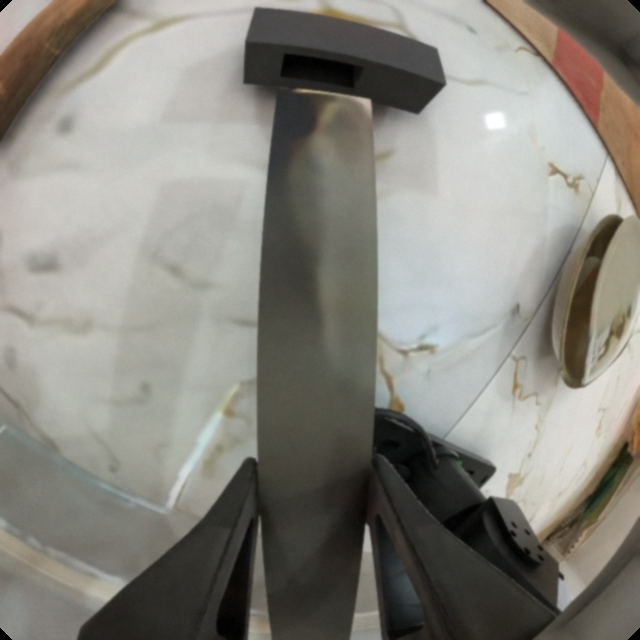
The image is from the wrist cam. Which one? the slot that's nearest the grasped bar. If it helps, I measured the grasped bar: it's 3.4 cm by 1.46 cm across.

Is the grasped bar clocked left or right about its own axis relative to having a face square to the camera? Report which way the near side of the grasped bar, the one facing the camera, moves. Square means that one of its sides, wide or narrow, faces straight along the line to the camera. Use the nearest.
Right
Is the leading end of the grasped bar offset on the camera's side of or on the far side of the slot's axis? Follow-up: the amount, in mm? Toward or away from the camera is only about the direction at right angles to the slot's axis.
Camera's side, 7.8 mm
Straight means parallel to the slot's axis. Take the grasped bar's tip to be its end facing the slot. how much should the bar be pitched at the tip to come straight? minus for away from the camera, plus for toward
+2.5°
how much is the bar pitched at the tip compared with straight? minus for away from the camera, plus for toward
-2.5°
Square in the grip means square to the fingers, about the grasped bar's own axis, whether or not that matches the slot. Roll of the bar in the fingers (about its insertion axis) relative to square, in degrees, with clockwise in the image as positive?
7.0°
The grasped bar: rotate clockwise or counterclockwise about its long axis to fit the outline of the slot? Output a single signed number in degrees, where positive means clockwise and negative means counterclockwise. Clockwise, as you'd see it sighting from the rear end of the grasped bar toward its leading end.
4.0
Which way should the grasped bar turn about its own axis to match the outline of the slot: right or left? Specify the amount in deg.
Right, 4.0 degrees
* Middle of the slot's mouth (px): (321, 70)
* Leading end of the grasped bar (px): (322, 103)
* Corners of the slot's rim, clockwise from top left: (284, 53), (365, 67), (354, 88), (279, 76)
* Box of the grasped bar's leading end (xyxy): [276, 87, 371, 121]
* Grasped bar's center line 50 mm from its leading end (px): (318, 220)
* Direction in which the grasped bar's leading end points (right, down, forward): [0.02, -1.00, 0.04]
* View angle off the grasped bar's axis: 47.0 degrees
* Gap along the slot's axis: 27.9 mm
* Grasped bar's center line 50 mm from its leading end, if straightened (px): (318, 223)
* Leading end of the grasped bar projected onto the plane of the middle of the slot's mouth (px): (323, 58)
